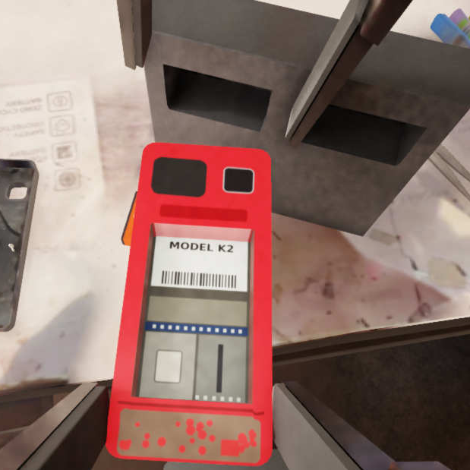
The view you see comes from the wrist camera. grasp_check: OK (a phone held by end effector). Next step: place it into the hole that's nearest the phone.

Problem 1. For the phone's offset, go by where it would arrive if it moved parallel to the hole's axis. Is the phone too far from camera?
No
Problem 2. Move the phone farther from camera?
Yes
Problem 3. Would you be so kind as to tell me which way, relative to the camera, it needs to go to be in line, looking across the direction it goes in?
Away from the camera
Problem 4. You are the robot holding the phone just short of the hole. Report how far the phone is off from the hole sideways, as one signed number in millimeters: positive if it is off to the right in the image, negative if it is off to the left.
+5 mm
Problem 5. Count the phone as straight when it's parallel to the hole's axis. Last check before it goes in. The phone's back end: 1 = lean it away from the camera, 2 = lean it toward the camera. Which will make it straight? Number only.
1
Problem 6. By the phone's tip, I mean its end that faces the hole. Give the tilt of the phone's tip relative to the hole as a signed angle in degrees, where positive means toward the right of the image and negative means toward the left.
-12°
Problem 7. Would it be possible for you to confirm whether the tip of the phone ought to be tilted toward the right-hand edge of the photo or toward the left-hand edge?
It ought to be tilted toward the right-hand edge.
